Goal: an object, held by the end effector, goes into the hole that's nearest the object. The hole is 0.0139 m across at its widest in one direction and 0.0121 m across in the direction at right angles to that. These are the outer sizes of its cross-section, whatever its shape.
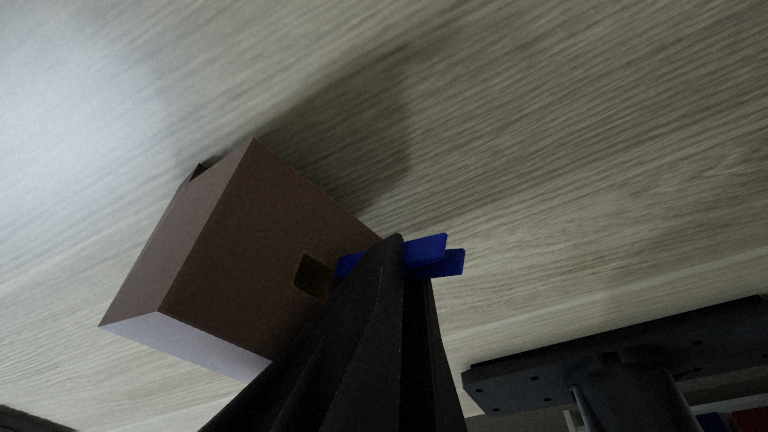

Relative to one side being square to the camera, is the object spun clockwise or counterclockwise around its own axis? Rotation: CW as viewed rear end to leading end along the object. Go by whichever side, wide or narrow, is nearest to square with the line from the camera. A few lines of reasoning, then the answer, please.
Across its leading end, its midline runs from (341, 282) to (348, 263)
Square to the camera, that would run from (346, 283) to (343, 261)
So it's rolled about 35° clockwise
Final answer: Clockwise
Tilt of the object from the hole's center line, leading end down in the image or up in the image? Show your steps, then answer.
Leading end at (345, 272)
30 mm back along its center line: (412, 260)
If it were straight, that would be at (412, 256)
The difference has a component of 4.1 px down in the image
At about 3.37 px/mm, that's 4.1 / 3.37 = 1.2 mm
Its rear end leans asin(1.2 / 30) = 2° that way, so its leading end points up in the image
Final answer: Up
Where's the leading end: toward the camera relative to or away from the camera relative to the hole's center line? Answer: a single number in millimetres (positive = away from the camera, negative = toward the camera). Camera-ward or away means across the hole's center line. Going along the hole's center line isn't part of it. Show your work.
Leading end at (345, 272), hole at (314, 277)
Gap along the axis ≈ 2.9 mm
Pushed straight in, it lands at (339, 274)
Its miss has a component of 25.2 px away from the camera
Scale that way ≈ 2.24 px/mm
Offset = 25.2 / 2.24 = 11.2 mm
Final answer: +11.2
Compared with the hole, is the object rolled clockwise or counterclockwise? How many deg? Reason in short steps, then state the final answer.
Across its leading end, its midline runs from (341, 282) to (348, 263)
Matched to the hole, that would run from (341, 282) to (348, 263)
So it's rolled about 0°
Final answer: 0 degrees
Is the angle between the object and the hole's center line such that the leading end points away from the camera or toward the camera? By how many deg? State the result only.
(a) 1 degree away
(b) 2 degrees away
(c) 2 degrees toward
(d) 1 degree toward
b
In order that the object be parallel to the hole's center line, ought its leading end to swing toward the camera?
Yes
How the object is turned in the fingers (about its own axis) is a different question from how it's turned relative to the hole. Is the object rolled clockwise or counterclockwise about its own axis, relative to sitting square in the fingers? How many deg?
Counterclockwise, 1 degree
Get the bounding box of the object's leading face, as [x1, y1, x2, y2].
[332, 256, 357, 288]
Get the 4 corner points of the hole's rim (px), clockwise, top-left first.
(304, 251), (334, 271), (324, 303), (292, 284)
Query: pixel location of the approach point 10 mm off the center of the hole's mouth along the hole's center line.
(334, 272)
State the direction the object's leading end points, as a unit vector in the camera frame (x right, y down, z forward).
[-0.73, 0.21, 0.65]
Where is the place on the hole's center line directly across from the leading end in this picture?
(320, 276)
